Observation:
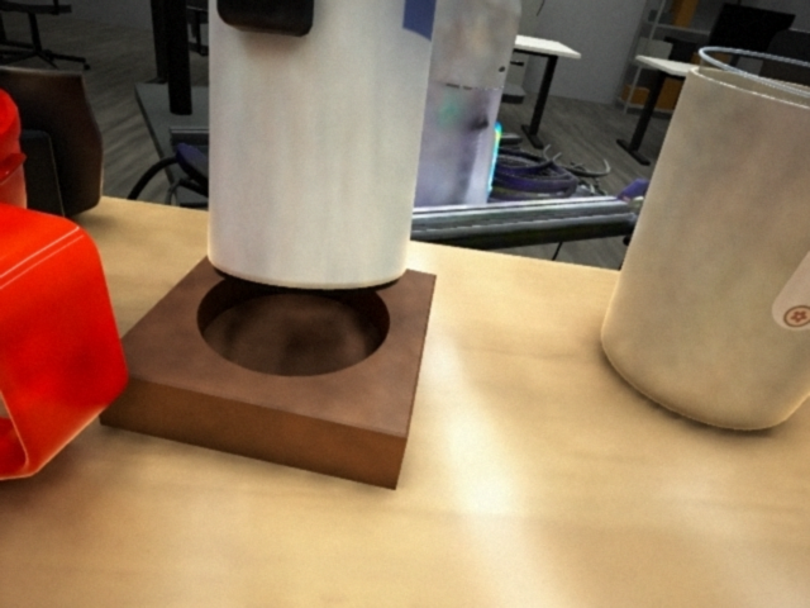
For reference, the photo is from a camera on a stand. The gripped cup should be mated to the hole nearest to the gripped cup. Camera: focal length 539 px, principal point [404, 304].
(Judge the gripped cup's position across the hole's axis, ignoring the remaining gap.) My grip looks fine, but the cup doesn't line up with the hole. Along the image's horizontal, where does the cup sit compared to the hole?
To the right of it.
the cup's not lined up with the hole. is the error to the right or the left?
to the right
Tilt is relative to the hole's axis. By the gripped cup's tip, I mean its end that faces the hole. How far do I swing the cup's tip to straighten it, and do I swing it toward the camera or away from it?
16°, away from the camera
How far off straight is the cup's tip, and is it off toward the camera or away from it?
16°, toward the camera
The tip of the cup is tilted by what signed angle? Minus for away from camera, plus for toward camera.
+16°
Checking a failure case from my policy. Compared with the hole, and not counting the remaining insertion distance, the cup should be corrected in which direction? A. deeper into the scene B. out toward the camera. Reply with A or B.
B
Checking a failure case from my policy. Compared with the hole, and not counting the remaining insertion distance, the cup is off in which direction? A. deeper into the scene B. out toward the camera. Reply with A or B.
A
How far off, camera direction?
1.7 mm too far from the camera.
